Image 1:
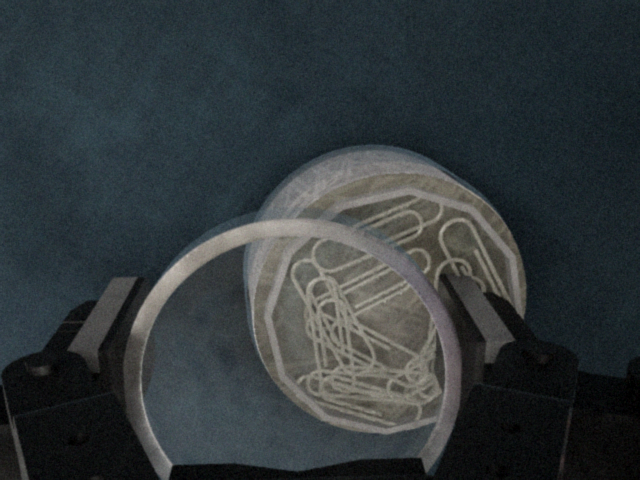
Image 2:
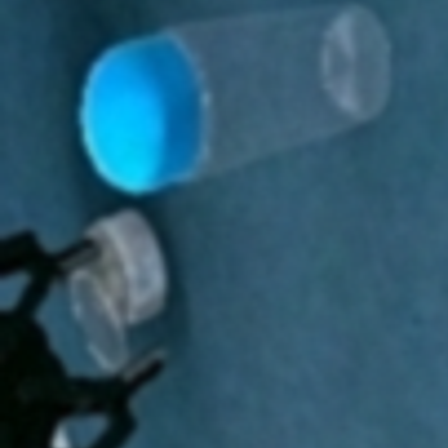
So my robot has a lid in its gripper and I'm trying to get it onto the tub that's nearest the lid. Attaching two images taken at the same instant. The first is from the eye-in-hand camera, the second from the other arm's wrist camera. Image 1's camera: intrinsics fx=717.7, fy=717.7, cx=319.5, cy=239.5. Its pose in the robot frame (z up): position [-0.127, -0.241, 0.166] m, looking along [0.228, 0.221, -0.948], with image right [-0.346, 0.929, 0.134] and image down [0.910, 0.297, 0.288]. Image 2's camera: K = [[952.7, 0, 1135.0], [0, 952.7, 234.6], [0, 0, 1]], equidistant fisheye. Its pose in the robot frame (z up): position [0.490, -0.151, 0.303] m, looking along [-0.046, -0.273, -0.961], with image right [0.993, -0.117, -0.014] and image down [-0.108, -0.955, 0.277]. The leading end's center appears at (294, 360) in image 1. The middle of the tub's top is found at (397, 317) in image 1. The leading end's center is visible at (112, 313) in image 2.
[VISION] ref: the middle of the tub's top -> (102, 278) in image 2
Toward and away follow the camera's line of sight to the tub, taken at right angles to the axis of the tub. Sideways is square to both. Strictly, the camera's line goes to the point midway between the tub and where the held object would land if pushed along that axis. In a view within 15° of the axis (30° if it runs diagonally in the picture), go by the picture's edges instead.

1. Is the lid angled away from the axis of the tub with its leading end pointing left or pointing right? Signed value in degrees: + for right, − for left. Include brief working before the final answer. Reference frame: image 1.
Leading end at (294, 360)
10 mm back along its center line: (294, 381)
If it were straight, that would be at (299, 384)
The difference has a component of 3.2 px left
At about 5.48 px/mm, that's 3.2 / 5.48 = 0.6 mm
Its tail end leans asin(0.6 / 10) = 3° that way, so its leading end points right
Answer: 3
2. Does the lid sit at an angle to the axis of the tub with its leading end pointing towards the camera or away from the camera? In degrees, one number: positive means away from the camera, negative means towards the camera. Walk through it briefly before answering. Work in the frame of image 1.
If it were straight, the lid would be seen about 27° from end-on
It's seen about 22° from end-on
Its tail end leans 27 - 22 = 5° towards the camera, so its leading end points away from the camera
Answer: 5
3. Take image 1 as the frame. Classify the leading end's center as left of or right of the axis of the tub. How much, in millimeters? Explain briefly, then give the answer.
Leading end at (294, 360), tub at (397, 317)
Gap along the axis ≈ 6.2 mm
Pushed straight on, it lands at (291, 346)
Its miss has a component of 109.6 px left
Scale that way ≈ 4.88 px/mm
Offset = 109.6 / 4.88 = 22.5 mm
Answer: left, 22.5 mm
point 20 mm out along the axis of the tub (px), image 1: (423, 360)
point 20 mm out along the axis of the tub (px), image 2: (76, 289)
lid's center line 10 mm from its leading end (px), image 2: (99, 321)
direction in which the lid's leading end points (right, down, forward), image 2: [0.03, -0.38, 0.92]
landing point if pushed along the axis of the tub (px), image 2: (120, 309)
